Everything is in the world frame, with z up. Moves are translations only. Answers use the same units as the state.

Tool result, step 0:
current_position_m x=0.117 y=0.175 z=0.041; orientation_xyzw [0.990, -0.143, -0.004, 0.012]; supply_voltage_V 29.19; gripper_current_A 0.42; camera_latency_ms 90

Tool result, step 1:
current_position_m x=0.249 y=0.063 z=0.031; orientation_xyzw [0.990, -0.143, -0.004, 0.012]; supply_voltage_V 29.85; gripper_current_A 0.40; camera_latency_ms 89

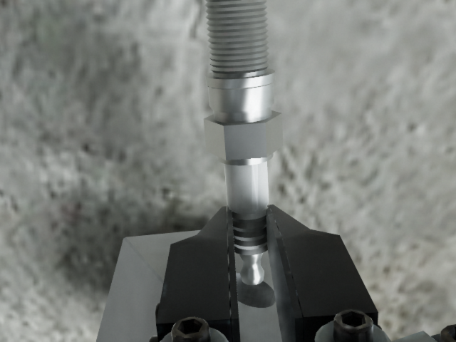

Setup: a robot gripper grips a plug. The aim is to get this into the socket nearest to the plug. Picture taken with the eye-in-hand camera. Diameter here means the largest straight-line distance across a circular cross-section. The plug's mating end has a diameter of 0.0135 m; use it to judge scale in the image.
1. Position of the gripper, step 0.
x=0.117 y=0.175 z=0.041
